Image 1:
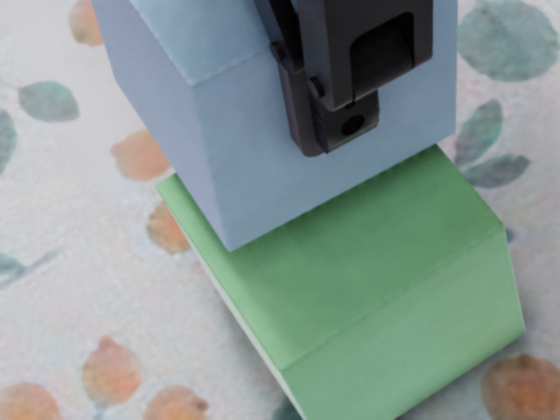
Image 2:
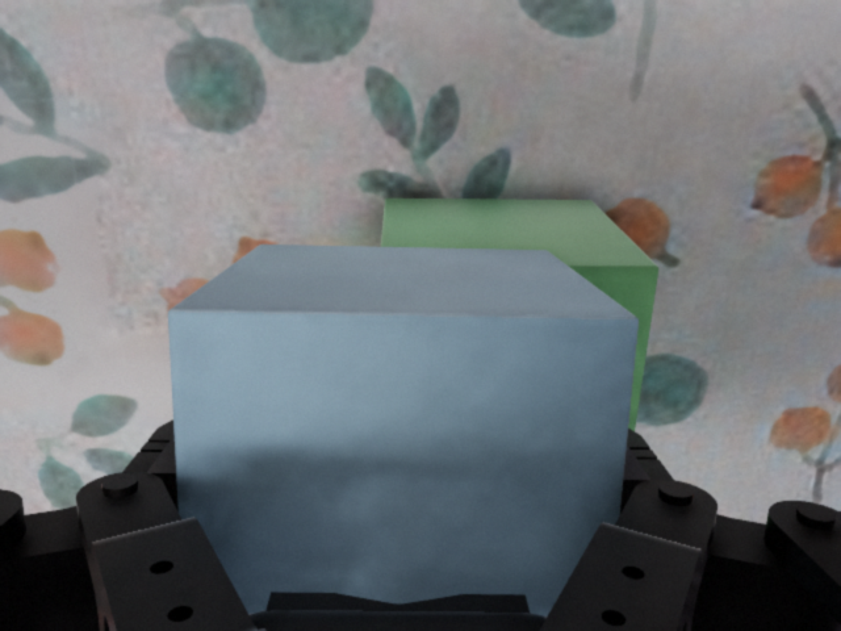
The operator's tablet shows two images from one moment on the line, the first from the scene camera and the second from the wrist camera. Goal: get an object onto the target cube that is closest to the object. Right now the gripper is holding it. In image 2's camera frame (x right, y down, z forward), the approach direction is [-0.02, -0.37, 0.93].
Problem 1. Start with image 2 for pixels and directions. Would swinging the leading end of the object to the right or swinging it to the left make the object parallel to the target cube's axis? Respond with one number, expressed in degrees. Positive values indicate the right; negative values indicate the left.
1

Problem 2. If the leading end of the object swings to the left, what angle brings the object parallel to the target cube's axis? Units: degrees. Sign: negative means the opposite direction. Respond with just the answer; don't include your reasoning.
-1

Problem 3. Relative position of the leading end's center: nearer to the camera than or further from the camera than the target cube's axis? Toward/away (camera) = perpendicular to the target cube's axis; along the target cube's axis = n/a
nearer

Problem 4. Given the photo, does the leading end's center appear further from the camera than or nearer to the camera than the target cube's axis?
nearer

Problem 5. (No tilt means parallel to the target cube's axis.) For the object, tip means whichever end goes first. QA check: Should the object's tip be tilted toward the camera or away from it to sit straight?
The tip should be tilted 8° toward the camera.

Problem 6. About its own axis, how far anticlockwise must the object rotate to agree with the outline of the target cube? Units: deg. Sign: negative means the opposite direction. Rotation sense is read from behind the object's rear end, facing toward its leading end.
1

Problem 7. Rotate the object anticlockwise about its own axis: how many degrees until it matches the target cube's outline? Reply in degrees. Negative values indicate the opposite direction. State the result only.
1

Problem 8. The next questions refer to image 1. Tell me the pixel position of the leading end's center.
(281, 106)

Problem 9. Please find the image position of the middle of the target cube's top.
(322, 203)

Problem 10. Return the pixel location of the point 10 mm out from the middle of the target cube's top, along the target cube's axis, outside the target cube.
(315, 185)

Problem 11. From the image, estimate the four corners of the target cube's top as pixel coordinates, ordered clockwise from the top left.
(152, 184), (362, 51), (506, 224), (277, 372)

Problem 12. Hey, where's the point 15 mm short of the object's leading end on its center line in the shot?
(275, 71)

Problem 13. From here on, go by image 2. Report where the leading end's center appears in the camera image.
(401, 385)

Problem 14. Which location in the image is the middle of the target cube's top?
(510, 392)

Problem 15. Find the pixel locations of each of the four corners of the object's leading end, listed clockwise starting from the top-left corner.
(258, 243), (548, 249), (530, 514), (265, 510)

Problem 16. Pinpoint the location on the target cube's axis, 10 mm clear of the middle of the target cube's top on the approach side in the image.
(516, 410)

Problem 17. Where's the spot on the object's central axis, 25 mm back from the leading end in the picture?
(400, 423)

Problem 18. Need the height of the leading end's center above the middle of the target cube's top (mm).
7.9

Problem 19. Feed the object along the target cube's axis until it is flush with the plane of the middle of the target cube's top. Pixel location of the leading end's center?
(401, 371)

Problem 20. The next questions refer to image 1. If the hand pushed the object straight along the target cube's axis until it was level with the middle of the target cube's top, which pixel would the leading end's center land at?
(287, 121)

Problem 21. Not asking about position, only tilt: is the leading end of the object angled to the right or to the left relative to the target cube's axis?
left

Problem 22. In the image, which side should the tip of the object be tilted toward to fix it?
Right
